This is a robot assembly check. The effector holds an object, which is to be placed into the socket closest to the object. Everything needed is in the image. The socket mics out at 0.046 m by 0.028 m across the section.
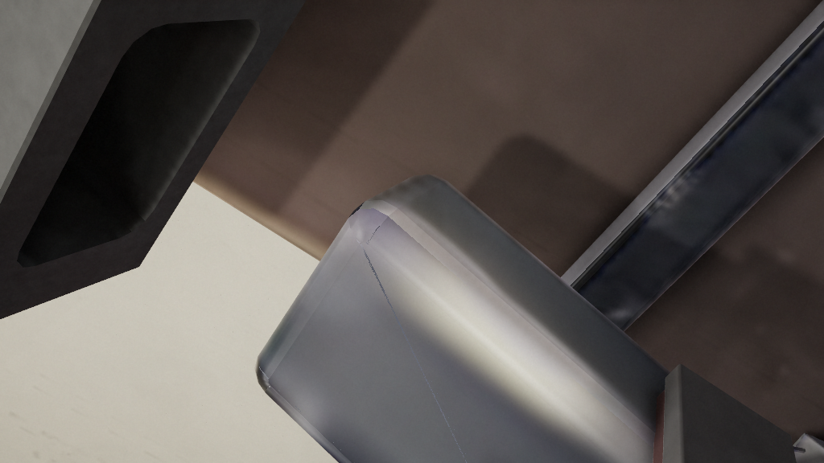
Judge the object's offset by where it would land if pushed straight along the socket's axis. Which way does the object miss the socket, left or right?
right
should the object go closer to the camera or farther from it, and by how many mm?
closer to the camera, 28.5 mm
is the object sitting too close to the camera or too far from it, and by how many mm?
too far from the camera, 28.5 mm
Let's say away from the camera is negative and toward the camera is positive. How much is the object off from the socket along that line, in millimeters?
-28.5 mm
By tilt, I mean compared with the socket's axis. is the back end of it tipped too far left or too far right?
right
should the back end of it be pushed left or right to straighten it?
left
